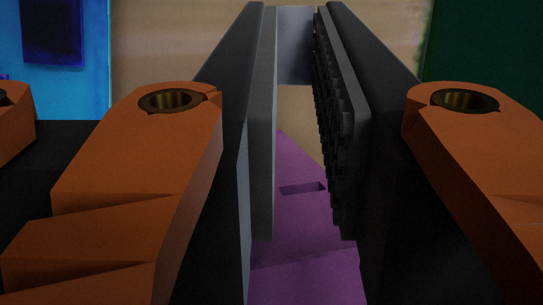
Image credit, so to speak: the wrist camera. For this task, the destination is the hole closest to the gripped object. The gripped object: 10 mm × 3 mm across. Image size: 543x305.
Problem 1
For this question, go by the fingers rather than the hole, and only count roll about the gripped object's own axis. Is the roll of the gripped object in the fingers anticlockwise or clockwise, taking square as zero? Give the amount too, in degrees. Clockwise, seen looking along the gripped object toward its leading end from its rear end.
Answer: Anticlockwise, 7°
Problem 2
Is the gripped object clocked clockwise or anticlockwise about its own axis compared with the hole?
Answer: Clockwise
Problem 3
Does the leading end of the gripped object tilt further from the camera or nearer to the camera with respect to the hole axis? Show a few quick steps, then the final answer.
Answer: If it were straight, the gripped object would be seen about 79° from end-on
It's seen about 90° from end-on
Its rear end leans 90 - 79 = 11° further from the camera, so its leading end points nearer to the camera
Answer: Nearer
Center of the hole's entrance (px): [301, 188]
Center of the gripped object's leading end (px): [293, 85]
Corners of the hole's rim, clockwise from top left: [276, 187], [319, 181], [327, 189], [283, 195]
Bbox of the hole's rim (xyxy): [276, 181, 327, 195]
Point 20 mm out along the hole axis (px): [302, 121]
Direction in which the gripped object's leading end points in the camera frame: [0.00, 0.99, 0.16]
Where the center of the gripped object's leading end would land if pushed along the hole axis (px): [293, 190]
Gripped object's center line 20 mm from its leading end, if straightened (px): [293, 5]
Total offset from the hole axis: 2.8 mm
